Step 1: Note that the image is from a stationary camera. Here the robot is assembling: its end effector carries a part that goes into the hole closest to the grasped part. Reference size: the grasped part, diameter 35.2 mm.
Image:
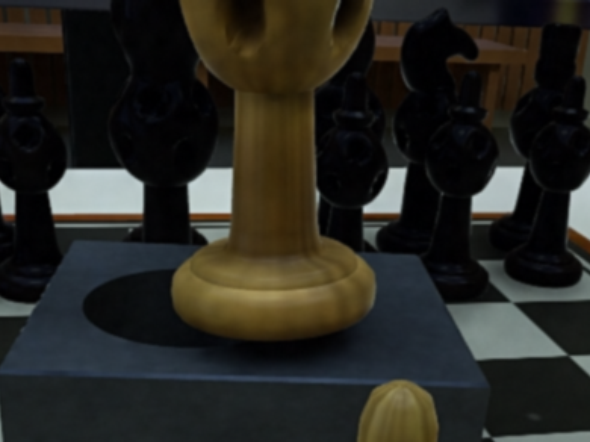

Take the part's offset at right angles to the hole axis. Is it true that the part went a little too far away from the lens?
No
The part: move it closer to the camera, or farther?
Farther
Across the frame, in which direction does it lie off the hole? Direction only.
right
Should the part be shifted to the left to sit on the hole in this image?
Yes
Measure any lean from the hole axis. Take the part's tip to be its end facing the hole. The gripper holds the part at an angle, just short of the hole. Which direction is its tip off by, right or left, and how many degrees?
Right, 3.9 degrees
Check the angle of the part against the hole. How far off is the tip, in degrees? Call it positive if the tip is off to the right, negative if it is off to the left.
+3.9°
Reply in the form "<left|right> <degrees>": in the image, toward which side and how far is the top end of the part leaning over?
left 3.9
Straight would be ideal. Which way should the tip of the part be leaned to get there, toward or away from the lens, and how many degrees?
Away from the lens, 2.0°
